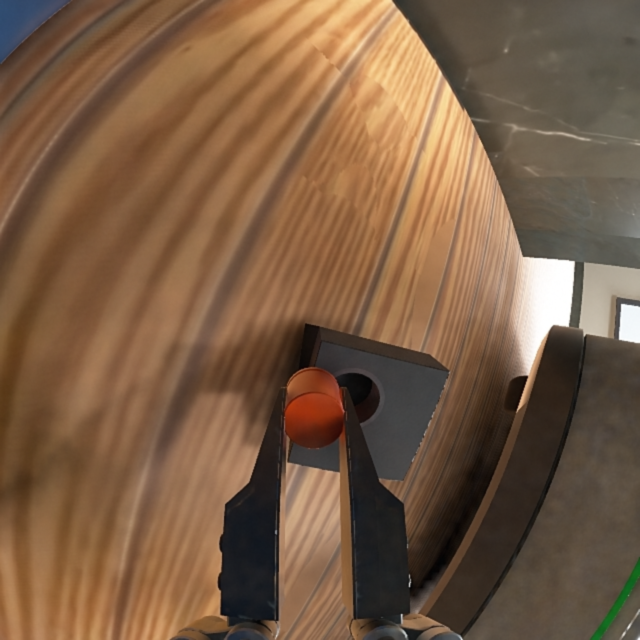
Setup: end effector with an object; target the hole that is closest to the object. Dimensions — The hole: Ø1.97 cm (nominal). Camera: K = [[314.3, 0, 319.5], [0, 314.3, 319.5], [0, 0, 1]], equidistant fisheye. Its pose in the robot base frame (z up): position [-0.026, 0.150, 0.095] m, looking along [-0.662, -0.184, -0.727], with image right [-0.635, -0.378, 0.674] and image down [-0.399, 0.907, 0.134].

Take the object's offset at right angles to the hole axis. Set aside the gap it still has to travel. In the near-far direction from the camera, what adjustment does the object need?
Move it farther from the camera.
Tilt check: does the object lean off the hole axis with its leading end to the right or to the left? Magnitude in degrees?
Left, 1°
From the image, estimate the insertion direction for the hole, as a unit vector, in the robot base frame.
[-0.56, -0.34, -0.76]
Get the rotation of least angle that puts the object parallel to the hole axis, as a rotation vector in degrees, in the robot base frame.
[-4, -1, 3]
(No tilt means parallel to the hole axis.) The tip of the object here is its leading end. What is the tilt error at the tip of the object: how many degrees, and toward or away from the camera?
5° away from the camera
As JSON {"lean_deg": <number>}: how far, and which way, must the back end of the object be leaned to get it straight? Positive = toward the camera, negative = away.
{"lean_deg": -5}
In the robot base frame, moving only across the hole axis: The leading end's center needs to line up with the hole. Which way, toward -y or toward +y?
-y
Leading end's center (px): [312, 392]
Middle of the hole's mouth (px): [351, 400]
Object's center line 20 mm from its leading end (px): [313, 416]
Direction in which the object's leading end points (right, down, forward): [-0.04, -0.09, 1.00]
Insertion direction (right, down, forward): [-0.02, -0.18, 0.98]
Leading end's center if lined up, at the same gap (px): [351, 401]
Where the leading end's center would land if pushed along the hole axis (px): [312, 391]
